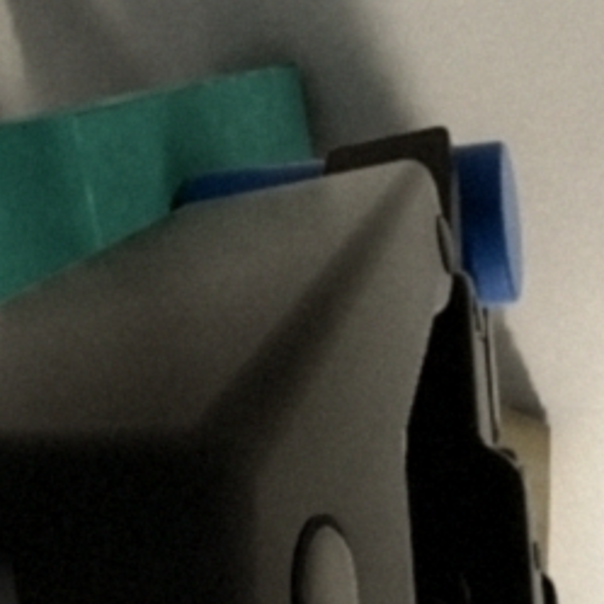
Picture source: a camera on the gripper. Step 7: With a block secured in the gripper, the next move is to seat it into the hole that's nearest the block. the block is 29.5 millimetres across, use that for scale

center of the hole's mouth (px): [207, 245]
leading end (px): [213, 244]
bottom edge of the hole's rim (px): [212, 319]
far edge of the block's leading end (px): [245, 242]
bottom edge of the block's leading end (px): [218, 316]
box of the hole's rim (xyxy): [166, 171, 241, 319]
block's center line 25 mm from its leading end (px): [328, 237]
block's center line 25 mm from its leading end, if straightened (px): [328, 237]
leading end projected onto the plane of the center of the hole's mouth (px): [201, 245]
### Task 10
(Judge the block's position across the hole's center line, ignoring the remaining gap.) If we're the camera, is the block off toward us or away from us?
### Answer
toward us
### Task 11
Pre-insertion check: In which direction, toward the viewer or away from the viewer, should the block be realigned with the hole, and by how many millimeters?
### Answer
Away from the viewer, 2 mm
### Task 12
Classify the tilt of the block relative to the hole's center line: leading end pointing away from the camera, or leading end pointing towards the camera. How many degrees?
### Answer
0°
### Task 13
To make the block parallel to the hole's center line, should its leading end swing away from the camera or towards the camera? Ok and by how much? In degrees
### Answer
0°
